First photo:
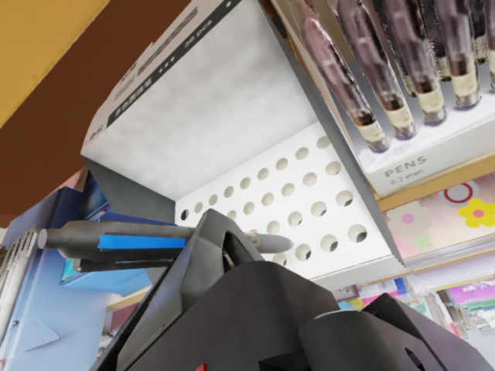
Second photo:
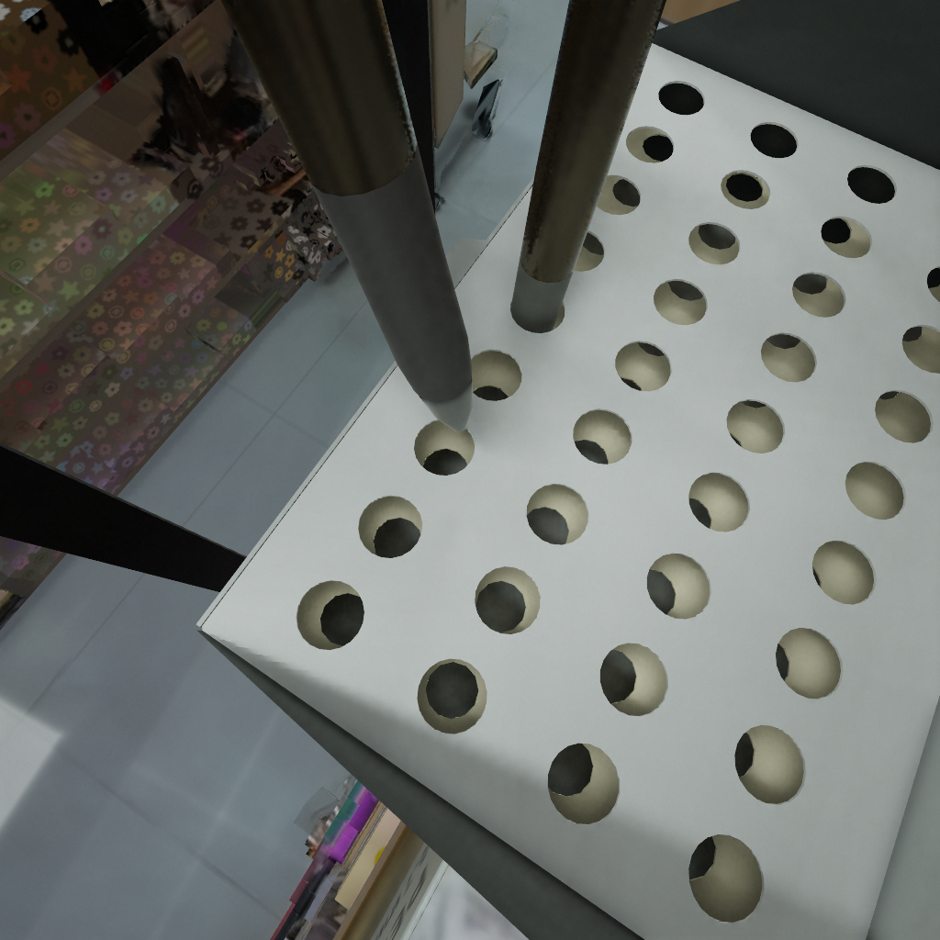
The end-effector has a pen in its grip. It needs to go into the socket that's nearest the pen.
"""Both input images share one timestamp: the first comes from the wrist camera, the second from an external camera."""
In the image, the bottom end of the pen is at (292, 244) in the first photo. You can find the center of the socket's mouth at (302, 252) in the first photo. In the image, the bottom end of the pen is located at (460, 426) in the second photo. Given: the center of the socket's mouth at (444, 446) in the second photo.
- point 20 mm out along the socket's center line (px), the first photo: (288, 244)
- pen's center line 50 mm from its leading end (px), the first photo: (250, 243)
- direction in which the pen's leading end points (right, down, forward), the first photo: [0.55, 0.18, 0.82]
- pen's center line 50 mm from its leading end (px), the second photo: (361, 157)
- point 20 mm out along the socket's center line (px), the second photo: (443, 402)
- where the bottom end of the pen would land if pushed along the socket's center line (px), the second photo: (459, 449)
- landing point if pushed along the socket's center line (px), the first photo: (300, 248)

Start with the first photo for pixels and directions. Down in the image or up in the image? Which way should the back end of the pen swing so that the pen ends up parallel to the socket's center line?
up

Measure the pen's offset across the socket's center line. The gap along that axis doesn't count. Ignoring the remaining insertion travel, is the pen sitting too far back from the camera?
Yes.

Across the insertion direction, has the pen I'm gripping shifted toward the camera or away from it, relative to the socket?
It has shifted away from the camera.

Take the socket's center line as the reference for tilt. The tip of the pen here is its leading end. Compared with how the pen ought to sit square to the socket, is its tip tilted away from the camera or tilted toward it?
Away from the camera

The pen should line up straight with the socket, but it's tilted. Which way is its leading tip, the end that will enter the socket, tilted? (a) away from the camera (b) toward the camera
a
